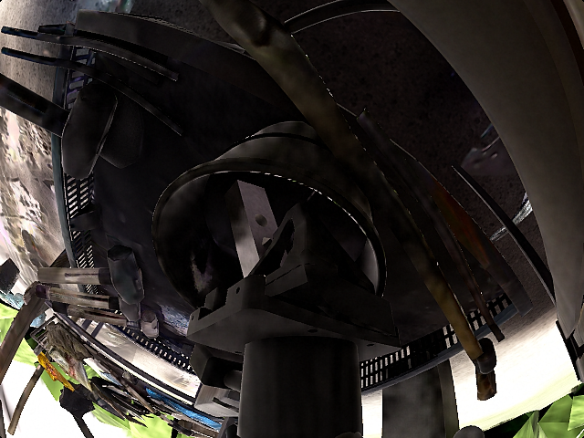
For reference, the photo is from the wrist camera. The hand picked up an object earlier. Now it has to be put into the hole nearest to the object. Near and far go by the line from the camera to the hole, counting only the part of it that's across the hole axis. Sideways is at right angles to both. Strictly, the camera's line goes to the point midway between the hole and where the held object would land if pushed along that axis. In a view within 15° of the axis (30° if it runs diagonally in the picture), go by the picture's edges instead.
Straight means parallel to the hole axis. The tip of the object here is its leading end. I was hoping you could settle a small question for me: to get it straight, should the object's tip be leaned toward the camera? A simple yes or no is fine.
No
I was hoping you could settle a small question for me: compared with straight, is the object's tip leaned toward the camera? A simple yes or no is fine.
Yes
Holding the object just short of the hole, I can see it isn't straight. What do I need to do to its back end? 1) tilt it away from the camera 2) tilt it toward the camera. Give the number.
2
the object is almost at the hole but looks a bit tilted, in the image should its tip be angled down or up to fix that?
its tip should be angled up.
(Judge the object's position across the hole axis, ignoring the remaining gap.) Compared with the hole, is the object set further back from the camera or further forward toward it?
Further back
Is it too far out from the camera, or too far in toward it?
Too far out from the camera, 6.3 mm.
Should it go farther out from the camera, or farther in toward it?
Farther in toward the camera, 6.3 mm.
